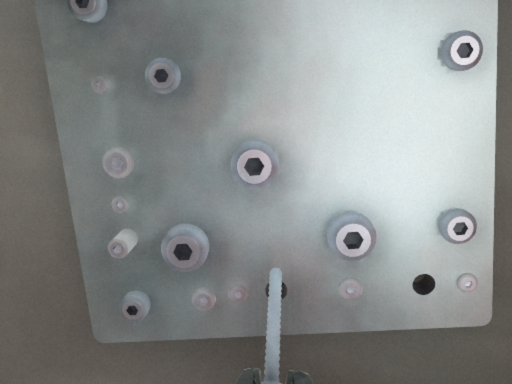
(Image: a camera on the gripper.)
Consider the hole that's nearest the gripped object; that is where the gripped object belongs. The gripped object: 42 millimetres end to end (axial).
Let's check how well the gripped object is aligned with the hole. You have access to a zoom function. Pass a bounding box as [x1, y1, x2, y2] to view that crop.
[200, 214, 370, 384]
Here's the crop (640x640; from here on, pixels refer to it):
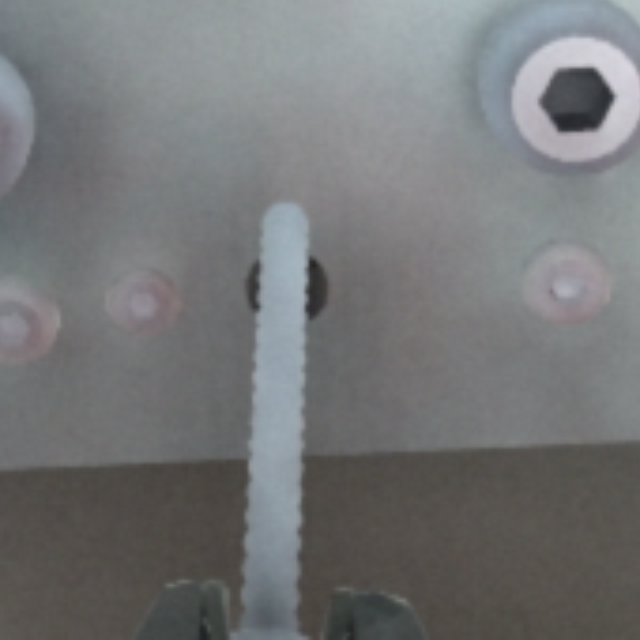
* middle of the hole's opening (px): (287,288)
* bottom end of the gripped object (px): (285,216)
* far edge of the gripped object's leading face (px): (285,234)
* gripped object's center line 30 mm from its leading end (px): (271,561)
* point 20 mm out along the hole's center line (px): (284,419)
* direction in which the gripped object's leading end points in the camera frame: [0.06, -0.51, 0.86]
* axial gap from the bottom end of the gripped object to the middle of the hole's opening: 5.0 mm
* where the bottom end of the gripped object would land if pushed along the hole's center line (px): (286,190)
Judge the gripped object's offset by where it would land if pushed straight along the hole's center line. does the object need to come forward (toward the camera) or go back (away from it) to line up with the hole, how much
back, 7.7 mm
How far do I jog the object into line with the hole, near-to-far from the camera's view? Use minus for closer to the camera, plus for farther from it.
+7.7 mm
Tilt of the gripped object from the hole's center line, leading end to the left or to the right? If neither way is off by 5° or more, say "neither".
neither
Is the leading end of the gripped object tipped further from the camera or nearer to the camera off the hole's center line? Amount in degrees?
nearer, 18°
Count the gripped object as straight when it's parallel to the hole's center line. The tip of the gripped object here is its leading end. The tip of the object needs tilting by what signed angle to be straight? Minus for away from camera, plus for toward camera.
-18°
